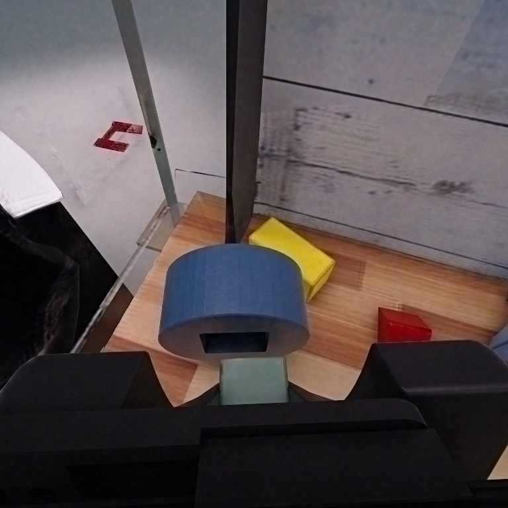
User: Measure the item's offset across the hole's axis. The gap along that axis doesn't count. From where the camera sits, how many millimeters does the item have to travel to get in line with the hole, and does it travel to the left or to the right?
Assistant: 8.1 mm, to the left
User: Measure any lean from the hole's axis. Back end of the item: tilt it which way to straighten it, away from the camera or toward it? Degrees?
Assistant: Toward the camera, 5°
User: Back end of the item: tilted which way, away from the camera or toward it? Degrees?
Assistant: Away from the camera, 5°
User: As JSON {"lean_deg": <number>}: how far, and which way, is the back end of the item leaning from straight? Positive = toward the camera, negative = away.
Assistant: {"lean_deg": -5}
